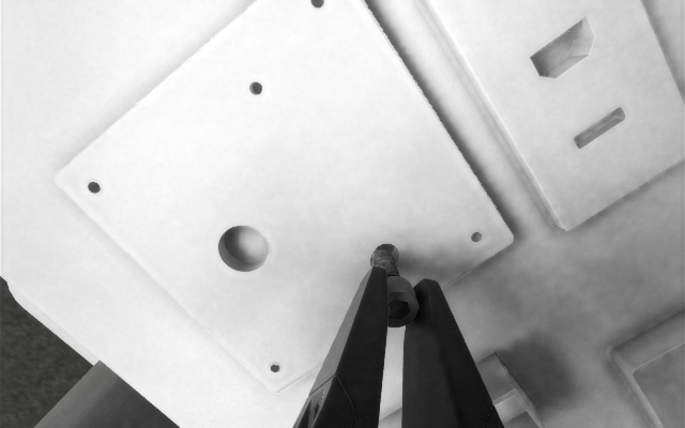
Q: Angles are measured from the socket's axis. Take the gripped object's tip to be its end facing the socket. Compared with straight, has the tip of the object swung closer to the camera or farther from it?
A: closer

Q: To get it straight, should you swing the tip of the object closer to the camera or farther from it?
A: farther

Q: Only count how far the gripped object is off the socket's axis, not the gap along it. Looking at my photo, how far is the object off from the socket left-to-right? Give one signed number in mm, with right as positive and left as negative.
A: -2.0 mm

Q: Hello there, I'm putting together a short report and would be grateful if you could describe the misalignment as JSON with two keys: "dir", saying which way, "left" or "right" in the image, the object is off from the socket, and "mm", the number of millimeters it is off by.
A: {"dir": "left", "mm": 2.0}
